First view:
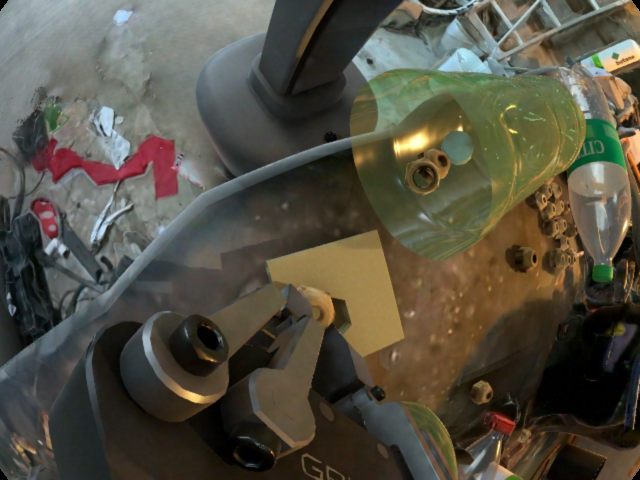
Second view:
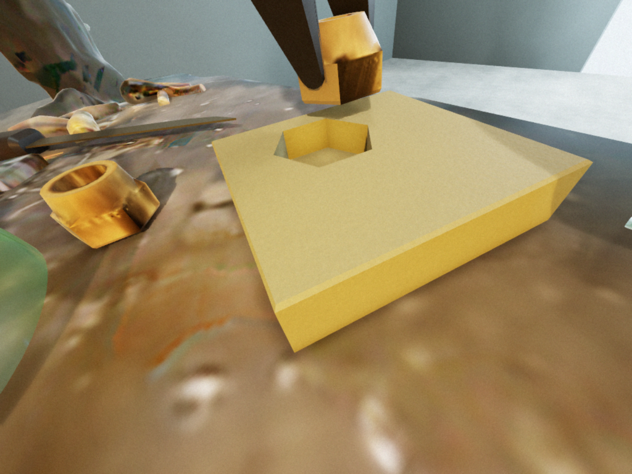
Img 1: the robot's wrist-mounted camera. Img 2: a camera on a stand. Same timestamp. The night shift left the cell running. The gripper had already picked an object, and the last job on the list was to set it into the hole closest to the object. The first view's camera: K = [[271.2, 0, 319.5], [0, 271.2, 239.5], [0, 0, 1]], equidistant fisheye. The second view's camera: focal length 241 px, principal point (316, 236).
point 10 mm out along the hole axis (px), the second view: (319, 104)
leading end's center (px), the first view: (307, 308)
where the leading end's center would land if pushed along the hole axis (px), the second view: (342, 119)
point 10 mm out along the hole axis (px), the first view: (331, 324)
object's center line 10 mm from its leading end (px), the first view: (311, 312)
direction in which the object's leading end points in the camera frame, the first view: [-0.22, 0.04, 0.97]
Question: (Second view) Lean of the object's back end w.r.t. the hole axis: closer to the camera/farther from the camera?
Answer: farther
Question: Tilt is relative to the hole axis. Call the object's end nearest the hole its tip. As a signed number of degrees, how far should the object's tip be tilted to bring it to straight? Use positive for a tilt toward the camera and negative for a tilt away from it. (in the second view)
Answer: -2°
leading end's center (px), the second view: (341, 91)
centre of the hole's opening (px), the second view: (322, 139)
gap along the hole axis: 8.6 mm
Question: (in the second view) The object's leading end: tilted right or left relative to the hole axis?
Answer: right
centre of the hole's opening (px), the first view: (326, 320)
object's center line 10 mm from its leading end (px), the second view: (338, 54)
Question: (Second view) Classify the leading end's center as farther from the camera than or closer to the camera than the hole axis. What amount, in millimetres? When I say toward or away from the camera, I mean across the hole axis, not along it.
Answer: 14.6 mm farther
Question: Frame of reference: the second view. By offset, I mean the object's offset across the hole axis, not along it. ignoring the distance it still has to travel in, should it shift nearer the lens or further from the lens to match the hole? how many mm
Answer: nearer the lens, 14.6 mm
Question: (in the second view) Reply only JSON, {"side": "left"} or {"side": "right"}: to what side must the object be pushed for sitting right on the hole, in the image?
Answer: {"side": "left"}
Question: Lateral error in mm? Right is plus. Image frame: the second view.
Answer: 6.8 mm
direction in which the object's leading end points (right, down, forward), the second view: [0.16, 0.71, 0.69]
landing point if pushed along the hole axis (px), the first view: (304, 306)
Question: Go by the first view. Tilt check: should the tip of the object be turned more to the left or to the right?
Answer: left
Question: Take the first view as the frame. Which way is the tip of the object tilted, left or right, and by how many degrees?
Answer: Right, 2 degrees
